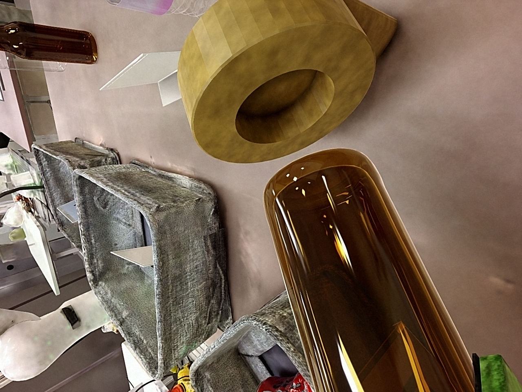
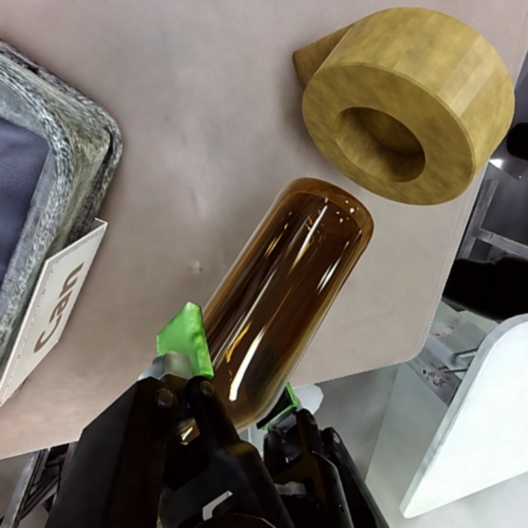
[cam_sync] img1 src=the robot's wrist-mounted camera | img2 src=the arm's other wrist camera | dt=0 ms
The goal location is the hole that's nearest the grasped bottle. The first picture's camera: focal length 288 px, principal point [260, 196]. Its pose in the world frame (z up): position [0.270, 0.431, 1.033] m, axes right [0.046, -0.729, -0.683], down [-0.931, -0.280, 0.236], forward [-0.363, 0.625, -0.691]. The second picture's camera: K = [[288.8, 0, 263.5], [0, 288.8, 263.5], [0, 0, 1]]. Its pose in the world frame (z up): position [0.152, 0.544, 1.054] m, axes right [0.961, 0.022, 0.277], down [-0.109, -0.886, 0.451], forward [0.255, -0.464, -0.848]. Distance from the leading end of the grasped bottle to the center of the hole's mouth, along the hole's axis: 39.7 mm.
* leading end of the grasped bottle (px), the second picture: [331, 205]
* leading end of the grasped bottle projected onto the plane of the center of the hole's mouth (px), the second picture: [375, 147]
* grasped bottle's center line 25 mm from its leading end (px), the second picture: [307, 243]
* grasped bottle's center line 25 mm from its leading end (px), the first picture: [331, 225]
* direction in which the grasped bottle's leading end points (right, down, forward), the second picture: [0.54, -0.83, 0.13]
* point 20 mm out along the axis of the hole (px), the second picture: [353, 177]
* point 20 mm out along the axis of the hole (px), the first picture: [299, 143]
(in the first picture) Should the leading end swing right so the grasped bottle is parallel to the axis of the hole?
no
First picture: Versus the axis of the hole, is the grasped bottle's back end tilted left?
yes
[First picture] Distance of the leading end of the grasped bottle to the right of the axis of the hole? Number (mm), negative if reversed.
-1
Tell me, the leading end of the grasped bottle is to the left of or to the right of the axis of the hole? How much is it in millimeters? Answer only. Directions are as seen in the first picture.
1 mm left
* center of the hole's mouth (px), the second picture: [375, 148]
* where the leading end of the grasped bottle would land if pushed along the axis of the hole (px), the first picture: [284, 113]
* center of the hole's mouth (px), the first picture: [285, 112]
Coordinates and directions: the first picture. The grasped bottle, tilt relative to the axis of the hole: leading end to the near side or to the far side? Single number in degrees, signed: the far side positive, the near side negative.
+6
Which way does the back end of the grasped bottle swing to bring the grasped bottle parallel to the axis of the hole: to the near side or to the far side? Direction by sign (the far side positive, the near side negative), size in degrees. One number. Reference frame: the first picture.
+6
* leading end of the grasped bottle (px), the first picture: [313, 177]
